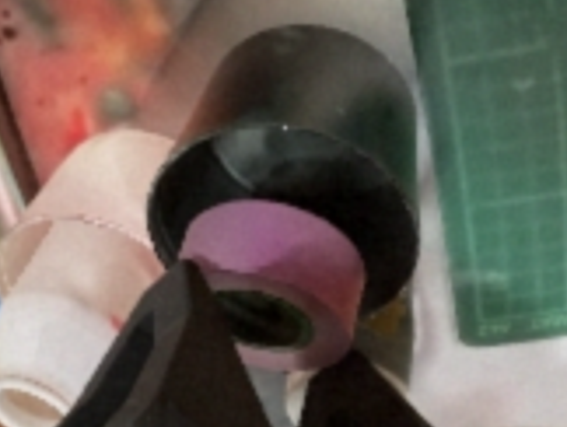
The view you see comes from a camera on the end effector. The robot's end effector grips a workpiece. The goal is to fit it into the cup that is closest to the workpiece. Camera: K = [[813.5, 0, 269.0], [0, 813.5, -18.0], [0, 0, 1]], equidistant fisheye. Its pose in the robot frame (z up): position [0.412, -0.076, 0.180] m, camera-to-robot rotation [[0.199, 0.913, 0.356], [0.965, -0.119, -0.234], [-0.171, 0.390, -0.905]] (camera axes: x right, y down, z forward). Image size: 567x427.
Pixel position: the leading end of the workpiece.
[275, 258]
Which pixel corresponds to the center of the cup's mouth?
[280, 240]
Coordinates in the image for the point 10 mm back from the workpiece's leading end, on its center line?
[265, 294]
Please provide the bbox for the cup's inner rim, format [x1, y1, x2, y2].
[150, 128, 415, 330]
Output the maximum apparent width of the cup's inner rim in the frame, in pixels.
268
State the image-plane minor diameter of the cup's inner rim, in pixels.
197
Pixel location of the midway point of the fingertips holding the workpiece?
[256, 323]
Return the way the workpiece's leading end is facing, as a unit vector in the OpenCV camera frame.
[0.23, -0.58, 0.78]
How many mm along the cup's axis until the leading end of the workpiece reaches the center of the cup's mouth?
6 mm
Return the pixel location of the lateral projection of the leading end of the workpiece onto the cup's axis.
[275, 257]
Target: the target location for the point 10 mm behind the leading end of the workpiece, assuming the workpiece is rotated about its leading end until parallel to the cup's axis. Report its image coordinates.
[267, 288]
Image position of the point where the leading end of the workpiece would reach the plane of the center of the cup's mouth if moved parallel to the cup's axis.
[279, 241]
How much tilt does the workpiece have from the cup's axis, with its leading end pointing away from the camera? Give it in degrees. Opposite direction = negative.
-13
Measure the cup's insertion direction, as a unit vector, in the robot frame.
[0.00, 0.00, -1.00]
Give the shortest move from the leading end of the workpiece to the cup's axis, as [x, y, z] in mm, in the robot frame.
[-0.3, 0.1, 0.0]
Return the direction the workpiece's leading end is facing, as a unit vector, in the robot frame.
[-0.20, 0.11, -0.97]
